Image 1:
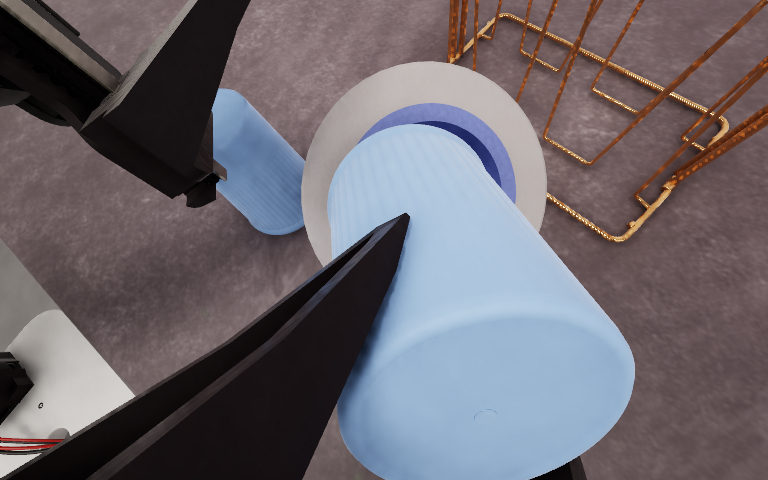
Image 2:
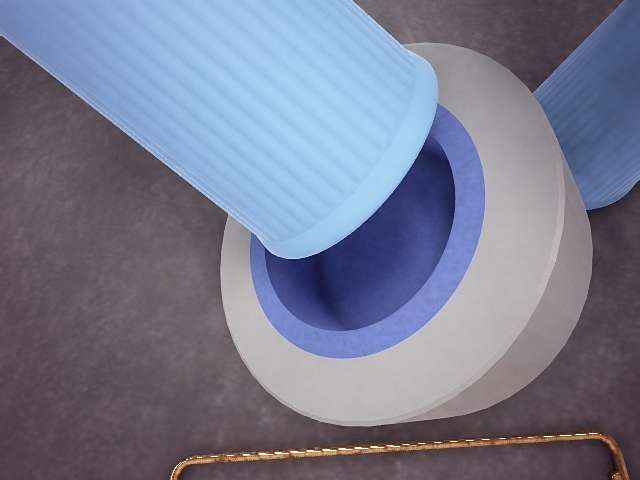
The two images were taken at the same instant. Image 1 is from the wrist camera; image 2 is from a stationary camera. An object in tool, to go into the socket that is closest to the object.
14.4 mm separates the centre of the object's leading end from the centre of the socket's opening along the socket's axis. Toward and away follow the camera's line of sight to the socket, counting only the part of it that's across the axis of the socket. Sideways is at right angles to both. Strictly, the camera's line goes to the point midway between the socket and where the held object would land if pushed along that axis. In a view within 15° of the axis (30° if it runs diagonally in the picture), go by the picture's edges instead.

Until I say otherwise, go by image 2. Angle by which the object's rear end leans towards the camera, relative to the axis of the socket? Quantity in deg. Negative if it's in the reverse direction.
-18
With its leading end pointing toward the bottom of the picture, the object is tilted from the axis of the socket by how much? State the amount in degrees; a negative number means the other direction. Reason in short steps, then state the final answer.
Leading end at (338, 156)
50 mm back along its center line: (214, 52)
If it were straight, that would be at (222, 72)
The difference has a component of 16.9 px toward the top of the picture
At about 3.86 px/mm, that's 16.9 / 3.86 = 4.4 mm
Its rear end leans asin(4.4 / 50) = 5° that way, so its leading end points toward the bottom of the picture
So: 5
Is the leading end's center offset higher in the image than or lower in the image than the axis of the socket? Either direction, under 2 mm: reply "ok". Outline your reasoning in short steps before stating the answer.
Leading end at (338, 156), socket at (344, 216)
Gap along the axis ≈ 14.4 mm
Pushed straight in, it lands at (361, 172)
Its miss has a component of 45.8 px toward the top of the picture
Scale that way ≈ 2.76 px/mm
Offset = 45.8 / 2.76 = 16.6 mm
So: Higher
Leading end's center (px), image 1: (409, 209)
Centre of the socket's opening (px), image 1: (432, 199)
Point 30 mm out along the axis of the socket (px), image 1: (454, 201)
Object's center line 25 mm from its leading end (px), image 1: (417, 231)
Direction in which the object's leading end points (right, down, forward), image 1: [-0.06, -0.46, 0.89]
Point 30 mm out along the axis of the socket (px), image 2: (289, 186)
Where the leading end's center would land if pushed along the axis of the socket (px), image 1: (402, 208)
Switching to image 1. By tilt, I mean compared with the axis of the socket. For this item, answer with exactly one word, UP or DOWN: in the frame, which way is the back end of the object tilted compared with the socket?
DOWN
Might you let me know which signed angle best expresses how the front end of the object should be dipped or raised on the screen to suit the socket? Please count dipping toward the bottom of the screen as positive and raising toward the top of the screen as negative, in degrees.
+18°
